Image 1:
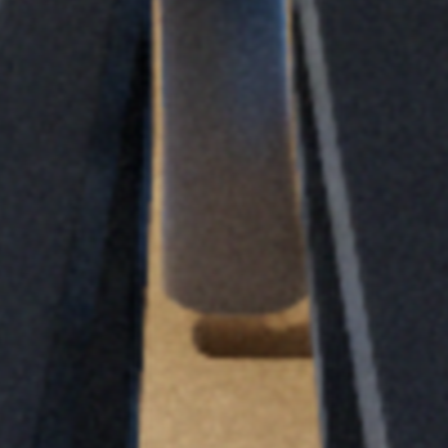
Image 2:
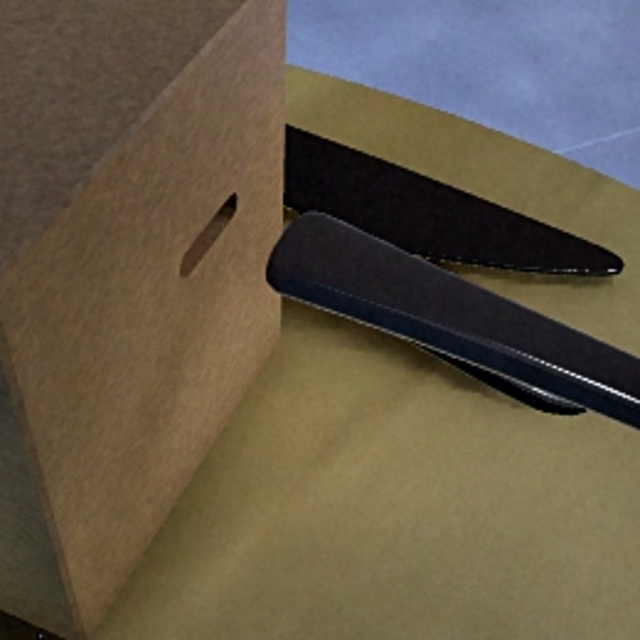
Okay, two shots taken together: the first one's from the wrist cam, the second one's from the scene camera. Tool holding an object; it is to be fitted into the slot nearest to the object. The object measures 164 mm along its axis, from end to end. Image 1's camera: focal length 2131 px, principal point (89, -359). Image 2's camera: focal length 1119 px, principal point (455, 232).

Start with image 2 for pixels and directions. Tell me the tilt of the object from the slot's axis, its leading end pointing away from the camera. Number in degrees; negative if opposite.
-3.1

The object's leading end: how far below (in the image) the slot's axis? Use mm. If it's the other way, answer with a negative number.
-2.1

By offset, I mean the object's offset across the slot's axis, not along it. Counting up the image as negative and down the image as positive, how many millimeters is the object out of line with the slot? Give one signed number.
-2.1 mm

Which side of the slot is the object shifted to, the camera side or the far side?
The far side, 2.0 mm.

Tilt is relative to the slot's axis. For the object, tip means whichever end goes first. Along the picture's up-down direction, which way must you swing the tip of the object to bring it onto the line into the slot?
Downward

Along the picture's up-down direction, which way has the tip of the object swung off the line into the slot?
Upward

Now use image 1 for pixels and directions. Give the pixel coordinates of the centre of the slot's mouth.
(269, 334)

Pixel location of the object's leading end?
(237, 295)

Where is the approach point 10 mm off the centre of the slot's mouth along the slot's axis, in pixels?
(268, 291)

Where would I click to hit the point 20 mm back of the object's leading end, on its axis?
(233, 184)

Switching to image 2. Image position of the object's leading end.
(281, 244)

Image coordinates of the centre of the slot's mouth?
(209, 234)

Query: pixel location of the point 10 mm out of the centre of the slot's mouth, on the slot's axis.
(280, 261)

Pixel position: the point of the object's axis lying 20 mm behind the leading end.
(424, 305)

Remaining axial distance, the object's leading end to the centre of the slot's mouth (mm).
8.6 mm

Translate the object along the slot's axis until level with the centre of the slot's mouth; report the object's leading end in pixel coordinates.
(220, 221)

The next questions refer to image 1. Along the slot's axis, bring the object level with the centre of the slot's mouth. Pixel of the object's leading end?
(238, 332)
